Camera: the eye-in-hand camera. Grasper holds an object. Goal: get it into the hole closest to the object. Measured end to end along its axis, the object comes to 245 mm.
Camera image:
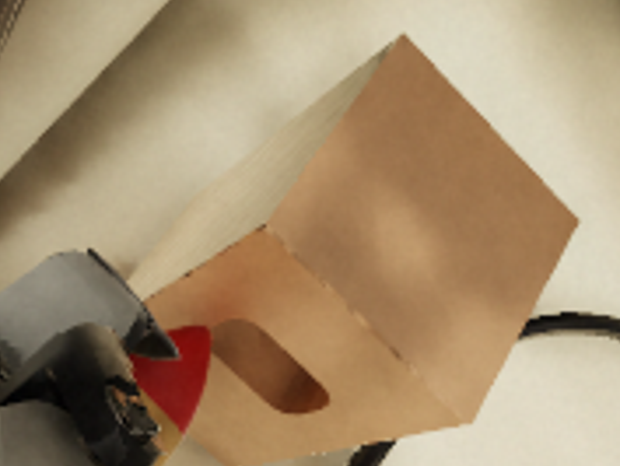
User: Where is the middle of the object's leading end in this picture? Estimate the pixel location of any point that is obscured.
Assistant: x=204, y=329

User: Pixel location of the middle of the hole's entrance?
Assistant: x=265, y=368

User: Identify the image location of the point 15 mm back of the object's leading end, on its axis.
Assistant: x=165, y=374

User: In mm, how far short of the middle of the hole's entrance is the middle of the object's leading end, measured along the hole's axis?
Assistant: 0.9 mm

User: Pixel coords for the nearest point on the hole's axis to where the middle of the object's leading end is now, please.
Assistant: x=263, y=371

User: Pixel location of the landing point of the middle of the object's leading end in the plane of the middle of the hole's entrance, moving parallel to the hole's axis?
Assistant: x=207, y=326

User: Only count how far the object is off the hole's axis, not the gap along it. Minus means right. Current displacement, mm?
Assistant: 15.8 mm

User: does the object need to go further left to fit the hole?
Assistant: no

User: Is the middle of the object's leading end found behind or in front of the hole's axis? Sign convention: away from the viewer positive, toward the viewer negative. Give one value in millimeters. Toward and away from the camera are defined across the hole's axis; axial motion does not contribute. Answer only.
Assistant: -1.7

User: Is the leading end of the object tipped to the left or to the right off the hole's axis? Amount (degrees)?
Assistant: 5° right

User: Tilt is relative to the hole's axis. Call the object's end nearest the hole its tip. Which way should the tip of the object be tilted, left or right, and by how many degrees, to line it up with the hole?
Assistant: Left, 5 degrees
